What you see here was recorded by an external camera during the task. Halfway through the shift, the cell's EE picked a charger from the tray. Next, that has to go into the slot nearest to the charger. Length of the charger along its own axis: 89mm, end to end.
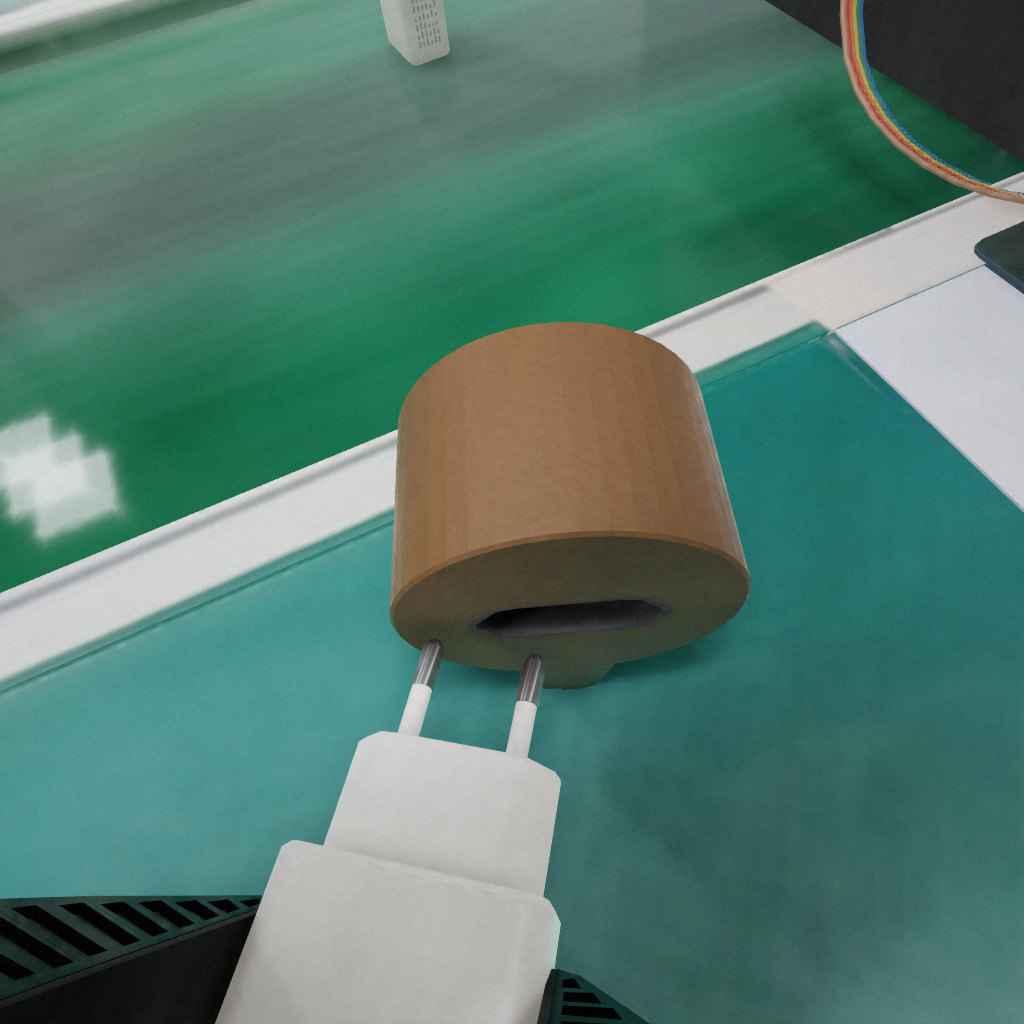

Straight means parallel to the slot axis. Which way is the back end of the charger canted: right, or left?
It's canted left.

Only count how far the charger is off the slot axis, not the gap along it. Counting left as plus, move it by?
-15.6 mm

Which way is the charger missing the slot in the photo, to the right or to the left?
It's missing it to the left.

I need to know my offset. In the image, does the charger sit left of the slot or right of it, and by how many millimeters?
Left of it, 15.6 mm

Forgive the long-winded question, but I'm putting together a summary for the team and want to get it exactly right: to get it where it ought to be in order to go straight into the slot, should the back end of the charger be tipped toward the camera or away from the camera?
Away

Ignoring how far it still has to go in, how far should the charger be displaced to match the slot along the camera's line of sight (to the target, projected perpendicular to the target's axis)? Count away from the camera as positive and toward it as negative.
+1.5 mm
